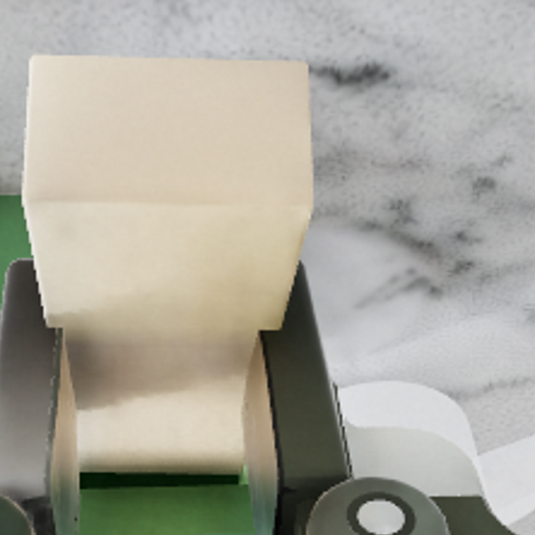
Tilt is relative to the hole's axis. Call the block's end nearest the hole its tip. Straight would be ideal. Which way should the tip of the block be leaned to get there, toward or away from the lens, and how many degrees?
Toward the lens, 19°
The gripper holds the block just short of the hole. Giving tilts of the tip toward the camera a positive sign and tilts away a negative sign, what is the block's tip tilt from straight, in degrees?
-19°
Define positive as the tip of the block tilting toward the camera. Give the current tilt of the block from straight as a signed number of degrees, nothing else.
-19
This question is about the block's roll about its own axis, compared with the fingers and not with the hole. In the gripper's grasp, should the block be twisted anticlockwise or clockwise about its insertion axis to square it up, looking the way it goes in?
Anticlockwise
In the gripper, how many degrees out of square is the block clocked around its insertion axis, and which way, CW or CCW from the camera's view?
2° CW
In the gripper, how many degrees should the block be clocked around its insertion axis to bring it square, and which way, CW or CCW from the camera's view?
2° CCW
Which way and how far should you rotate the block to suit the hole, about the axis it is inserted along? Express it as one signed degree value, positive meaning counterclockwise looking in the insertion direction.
+2°
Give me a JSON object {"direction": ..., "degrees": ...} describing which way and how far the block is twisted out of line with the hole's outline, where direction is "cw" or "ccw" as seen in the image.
{"direction": "cw", "degrees": 2}
